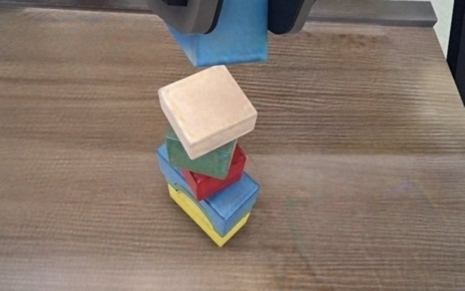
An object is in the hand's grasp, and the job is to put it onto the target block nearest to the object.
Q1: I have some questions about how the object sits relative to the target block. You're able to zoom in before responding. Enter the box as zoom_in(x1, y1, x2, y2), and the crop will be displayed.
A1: zoom_in(100, 0, 310, 210)
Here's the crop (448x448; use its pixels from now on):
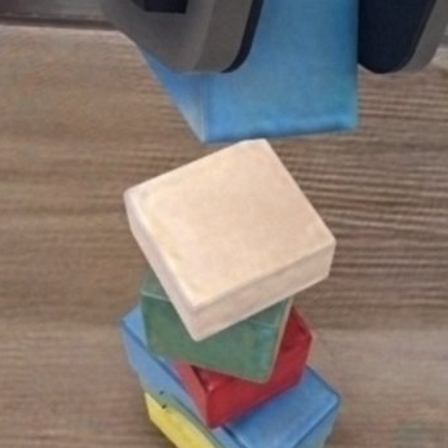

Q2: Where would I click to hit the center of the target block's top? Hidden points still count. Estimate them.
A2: (229, 213)

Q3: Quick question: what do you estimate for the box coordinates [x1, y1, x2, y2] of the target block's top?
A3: [120, 130, 340, 309]

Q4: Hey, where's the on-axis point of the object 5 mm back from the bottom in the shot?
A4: (248, 36)

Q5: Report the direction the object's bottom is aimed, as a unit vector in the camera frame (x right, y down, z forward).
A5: [-0.48, 0.54, 0.69]

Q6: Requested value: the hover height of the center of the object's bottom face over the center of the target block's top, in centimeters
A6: 3.62 cm

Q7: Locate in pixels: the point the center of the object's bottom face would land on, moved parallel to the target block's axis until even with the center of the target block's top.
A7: (229, 212)

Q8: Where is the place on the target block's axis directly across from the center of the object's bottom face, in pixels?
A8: (232, 66)

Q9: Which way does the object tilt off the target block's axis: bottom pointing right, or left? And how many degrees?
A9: left, 25°

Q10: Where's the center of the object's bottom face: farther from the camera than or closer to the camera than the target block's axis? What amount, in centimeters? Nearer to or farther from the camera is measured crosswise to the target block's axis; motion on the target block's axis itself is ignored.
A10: farther, 0.03 cm

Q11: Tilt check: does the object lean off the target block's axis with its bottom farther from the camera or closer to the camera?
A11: closer

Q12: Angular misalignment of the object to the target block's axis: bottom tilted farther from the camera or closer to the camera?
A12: closer

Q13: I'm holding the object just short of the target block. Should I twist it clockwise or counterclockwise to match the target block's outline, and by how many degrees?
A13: Clockwise, 2 degrees.

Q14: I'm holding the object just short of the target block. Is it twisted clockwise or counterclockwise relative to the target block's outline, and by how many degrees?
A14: Counterclockwise, 2 degrees.
